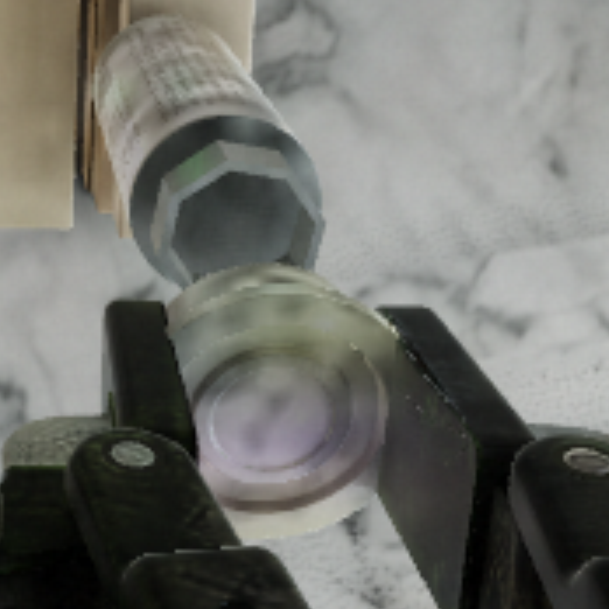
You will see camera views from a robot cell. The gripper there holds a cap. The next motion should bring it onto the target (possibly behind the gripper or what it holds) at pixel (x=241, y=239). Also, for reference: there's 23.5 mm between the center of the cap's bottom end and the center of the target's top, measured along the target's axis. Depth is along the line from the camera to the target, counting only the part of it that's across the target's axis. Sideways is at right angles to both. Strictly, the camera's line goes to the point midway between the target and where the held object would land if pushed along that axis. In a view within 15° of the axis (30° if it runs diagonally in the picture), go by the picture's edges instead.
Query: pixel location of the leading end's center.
(253, 361)

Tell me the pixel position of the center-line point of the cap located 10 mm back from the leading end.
(268, 408)

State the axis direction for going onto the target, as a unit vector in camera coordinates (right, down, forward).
[0.01, -0.32, 0.95]

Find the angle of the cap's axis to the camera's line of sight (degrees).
35 degrees

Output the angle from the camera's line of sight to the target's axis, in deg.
23 degrees

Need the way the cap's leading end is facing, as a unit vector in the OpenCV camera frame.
[0.01, -0.45, 0.89]

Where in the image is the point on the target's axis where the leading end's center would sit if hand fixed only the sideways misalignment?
(276, 307)

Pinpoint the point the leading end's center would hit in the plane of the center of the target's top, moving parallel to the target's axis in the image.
(222, 288)

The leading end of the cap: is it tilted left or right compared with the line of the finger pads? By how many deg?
0 degrees

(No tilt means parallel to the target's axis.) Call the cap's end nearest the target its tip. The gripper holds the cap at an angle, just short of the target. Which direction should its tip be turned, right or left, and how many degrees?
Left, 4 degrees

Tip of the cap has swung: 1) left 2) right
2

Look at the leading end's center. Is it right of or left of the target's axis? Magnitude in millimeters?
Left, 5.2 mm

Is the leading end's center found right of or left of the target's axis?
Left

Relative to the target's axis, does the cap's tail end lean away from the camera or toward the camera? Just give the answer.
Away

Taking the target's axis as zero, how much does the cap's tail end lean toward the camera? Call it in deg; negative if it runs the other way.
-7

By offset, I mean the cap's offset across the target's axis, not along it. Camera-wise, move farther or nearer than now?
Nearer
